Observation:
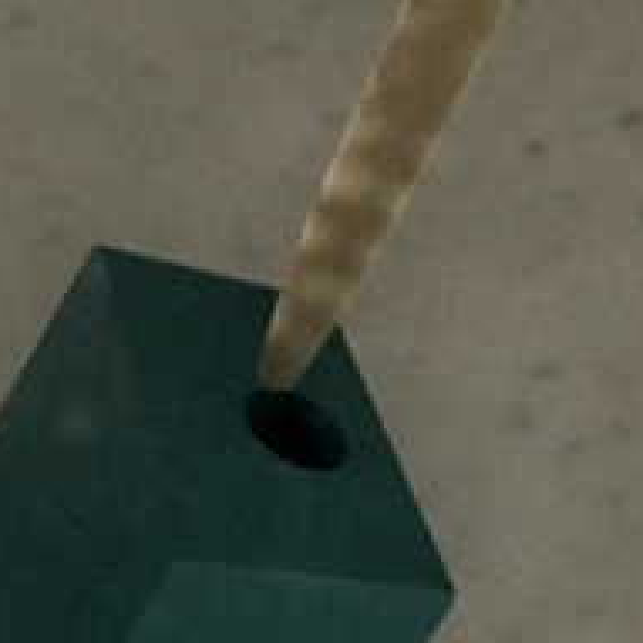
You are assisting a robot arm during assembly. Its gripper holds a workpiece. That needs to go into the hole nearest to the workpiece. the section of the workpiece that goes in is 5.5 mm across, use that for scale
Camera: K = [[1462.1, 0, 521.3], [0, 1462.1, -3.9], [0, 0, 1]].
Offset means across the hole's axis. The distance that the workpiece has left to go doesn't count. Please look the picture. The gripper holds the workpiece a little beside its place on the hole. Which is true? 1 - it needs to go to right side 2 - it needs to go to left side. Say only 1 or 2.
1

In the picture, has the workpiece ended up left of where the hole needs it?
Yes

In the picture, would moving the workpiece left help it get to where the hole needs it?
No

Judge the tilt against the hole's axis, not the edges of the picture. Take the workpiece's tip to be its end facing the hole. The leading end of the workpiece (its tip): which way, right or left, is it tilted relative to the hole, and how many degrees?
Right, 5°

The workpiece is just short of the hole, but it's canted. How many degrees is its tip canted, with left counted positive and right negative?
-5°

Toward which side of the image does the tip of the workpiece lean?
Right

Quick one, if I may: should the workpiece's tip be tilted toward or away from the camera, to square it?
Toward

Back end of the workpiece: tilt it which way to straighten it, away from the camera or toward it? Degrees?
Away from the camera, 9°
